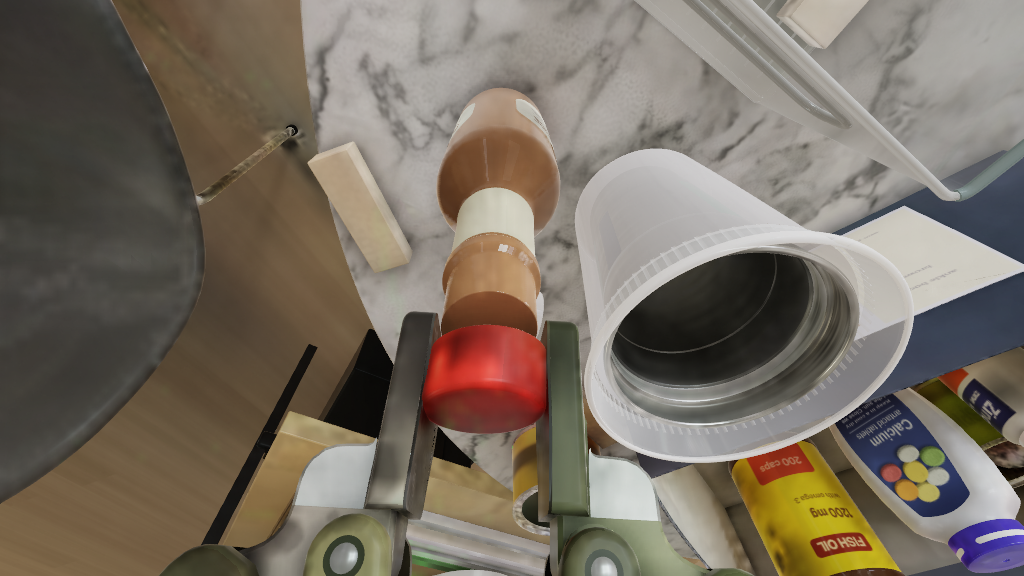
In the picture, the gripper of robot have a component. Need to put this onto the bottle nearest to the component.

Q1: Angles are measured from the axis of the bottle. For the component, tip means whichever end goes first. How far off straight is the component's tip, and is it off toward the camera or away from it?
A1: 18°, toward the camera
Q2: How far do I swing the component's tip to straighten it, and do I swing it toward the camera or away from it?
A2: 18°, away from the camera
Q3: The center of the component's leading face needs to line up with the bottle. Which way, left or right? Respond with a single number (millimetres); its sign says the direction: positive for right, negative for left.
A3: 0.1
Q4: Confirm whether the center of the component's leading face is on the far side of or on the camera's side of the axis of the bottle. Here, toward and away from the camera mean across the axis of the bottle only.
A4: camera's side
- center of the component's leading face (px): (488, 356)
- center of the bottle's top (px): (489, 331)
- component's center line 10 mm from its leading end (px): (486, 402)
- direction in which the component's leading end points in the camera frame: [0.01, -0.79, 0.61]
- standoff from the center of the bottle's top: 10.3 mm
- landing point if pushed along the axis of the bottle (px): (489, 325)
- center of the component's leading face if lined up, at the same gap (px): (488, 362)
